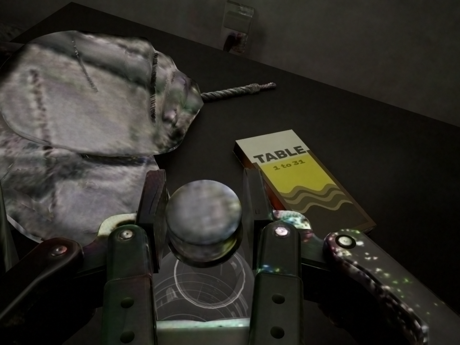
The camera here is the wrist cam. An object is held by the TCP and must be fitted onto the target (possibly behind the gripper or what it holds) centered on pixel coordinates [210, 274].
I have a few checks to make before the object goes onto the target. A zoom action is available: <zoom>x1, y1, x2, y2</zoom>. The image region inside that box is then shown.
<zoom>60, 135, 270, 345</zoom>
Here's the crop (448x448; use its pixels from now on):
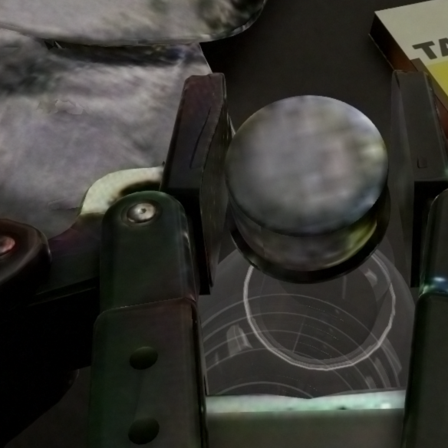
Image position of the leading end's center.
[308, 207]
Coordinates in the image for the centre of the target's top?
[321, 296]
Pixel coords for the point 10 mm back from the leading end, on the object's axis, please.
[307, 182]
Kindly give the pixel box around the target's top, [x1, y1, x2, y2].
[234, 225, 404, 379]
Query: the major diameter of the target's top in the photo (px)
171 px
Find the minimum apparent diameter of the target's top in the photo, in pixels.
152 px
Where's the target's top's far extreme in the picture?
[338, 227]
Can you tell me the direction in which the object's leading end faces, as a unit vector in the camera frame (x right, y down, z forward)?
[-0.02, 0.59, 0.80]
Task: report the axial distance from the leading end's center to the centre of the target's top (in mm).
24.4 mm
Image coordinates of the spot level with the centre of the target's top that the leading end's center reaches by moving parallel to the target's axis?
[292, 274]
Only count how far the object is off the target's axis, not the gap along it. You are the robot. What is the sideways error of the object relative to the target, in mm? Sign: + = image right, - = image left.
-7.2 mm
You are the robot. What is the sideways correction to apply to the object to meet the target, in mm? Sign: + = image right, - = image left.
+7.2 mm
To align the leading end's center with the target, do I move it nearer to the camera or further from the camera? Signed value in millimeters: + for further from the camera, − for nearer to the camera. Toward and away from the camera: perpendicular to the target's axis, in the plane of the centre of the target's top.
-3.4
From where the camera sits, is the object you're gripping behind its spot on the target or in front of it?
Behind
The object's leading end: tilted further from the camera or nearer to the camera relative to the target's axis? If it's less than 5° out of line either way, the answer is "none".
Further
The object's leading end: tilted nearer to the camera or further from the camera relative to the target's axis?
Further
